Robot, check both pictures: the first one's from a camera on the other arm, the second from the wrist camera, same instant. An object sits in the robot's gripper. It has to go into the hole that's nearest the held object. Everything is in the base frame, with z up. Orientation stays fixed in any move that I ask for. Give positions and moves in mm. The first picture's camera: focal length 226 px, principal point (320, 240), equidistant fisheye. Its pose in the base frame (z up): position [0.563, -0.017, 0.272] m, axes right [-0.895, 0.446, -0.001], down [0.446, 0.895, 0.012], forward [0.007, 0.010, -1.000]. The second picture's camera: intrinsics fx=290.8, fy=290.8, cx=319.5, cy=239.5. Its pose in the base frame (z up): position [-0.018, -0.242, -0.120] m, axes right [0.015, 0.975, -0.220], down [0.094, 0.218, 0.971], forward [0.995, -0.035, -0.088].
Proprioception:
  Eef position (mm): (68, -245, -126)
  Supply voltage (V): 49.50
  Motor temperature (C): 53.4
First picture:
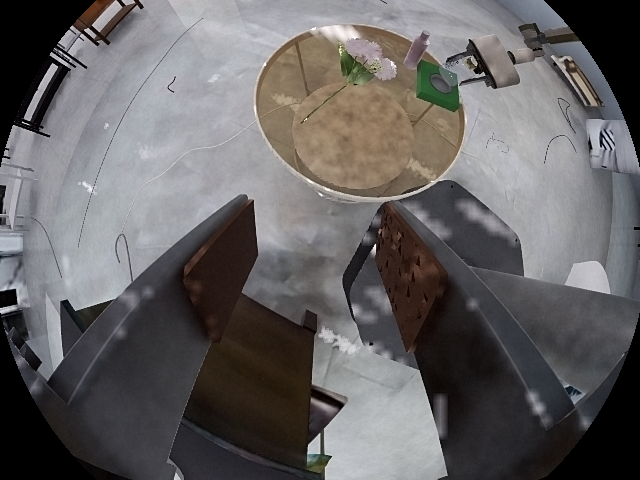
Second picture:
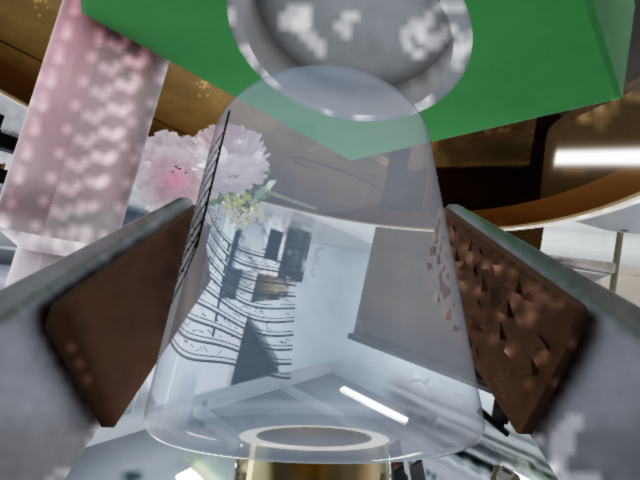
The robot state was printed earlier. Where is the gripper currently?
(68, -245, -126)
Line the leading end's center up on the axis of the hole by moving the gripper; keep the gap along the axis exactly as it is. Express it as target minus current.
(-1, 0, 0)
